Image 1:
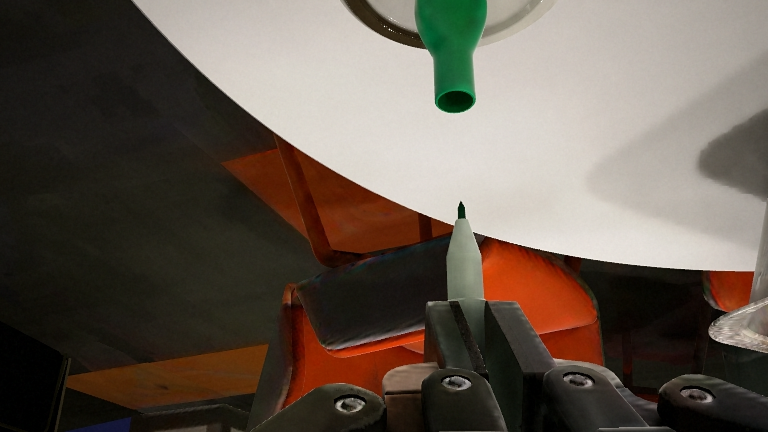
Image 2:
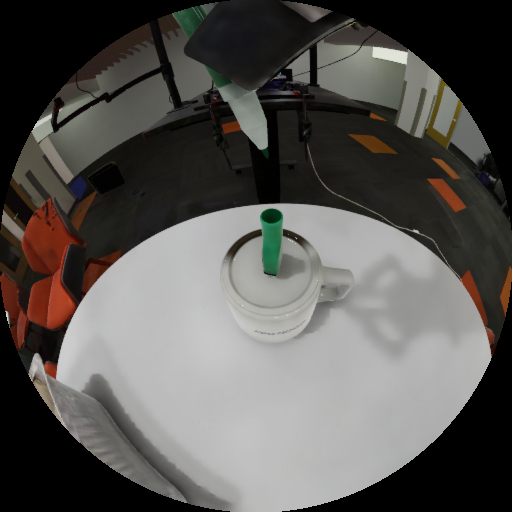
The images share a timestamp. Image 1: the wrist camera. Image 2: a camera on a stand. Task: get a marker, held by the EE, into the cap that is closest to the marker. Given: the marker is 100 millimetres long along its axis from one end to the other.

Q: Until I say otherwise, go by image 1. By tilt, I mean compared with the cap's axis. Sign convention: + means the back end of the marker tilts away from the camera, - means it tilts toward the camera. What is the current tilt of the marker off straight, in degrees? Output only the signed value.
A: +14
